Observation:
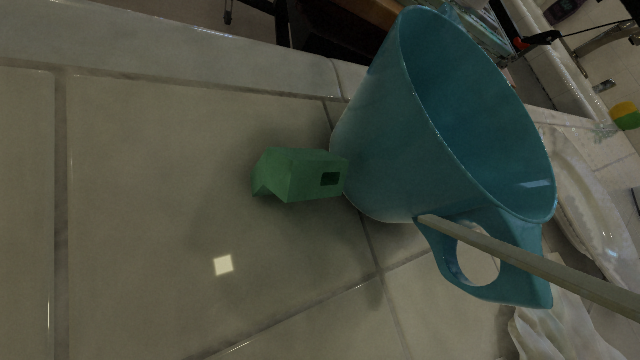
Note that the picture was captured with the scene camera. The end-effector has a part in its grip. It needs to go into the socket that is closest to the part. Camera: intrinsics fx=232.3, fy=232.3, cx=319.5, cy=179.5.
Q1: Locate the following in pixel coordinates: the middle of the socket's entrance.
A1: [330, 178]
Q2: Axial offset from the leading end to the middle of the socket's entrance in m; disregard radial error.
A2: 0.0345 m
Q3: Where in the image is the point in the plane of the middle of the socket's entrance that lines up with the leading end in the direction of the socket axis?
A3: [335, 172]
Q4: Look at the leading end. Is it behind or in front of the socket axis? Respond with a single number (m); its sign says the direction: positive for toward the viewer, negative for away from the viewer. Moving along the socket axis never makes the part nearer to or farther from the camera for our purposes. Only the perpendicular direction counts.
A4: -0.0005
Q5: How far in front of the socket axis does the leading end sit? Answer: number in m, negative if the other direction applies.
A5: -0.0005
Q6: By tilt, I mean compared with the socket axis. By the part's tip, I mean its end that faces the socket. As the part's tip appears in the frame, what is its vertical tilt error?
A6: Tip tilted down
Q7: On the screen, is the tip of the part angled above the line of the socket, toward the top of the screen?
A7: No
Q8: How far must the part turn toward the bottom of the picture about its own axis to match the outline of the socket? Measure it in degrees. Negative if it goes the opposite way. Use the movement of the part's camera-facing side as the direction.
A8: -9
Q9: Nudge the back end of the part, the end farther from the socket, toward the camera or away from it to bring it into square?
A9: Away from it
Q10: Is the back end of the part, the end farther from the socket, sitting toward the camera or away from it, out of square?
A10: Toward the camera
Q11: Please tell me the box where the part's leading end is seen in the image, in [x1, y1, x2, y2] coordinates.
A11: [415, 213, 431, 220]
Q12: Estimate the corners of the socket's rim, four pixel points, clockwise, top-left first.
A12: [322, 172], [340, 171], [337, 184], [319, 186]
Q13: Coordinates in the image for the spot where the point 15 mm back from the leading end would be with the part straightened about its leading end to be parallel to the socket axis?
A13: [490, 251]
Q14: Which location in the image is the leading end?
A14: [423, 217]
